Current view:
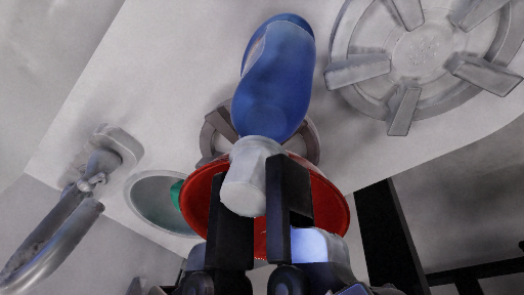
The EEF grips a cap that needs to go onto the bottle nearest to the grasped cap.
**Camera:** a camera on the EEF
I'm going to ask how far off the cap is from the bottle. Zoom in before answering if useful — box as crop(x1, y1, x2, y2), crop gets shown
crop(160, 40, 360, 240)
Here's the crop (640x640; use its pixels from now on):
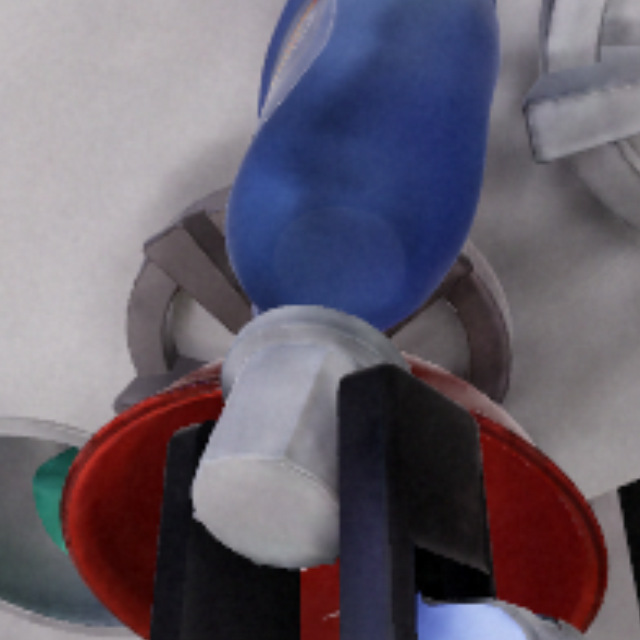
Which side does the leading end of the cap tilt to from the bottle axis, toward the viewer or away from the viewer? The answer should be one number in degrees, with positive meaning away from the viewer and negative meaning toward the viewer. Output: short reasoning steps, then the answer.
If it were straight, the cap would be seen about 44° from end-on
It's seen about 43° from end-on
Its back end leans 44 - 43 = 1° toward the viewer, so its leading end points away from the viewer
Answer: 1
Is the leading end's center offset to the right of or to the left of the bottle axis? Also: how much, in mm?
Right, 0.8 mm
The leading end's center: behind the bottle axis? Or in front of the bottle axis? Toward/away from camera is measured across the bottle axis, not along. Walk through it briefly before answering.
Leading end at (321, 382), bottle at (337, 267)
Gap along the axis ≈ 33.5 mm
Pushed straight on, it lands at (346, 243)
Its miss has a component of 24.9 px toward the viewer
Scale that way ≈ 4.93 px/mm
Offset = 24.9 / 4.93 = 5.1 mm
Answer: In front
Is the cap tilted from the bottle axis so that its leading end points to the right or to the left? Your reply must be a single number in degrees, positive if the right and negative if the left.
8
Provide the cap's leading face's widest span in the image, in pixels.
193 px
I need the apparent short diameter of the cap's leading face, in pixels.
141 px
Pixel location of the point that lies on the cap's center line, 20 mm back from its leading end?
(278, 491)
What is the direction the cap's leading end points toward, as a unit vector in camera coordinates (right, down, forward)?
[0.25, -0.60, 0.76]
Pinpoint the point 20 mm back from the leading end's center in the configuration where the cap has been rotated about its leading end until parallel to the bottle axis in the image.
(300, 499)
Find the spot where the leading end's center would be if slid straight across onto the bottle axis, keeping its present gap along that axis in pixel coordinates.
(311, 407)
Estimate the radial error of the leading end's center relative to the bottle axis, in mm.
5.1 mm
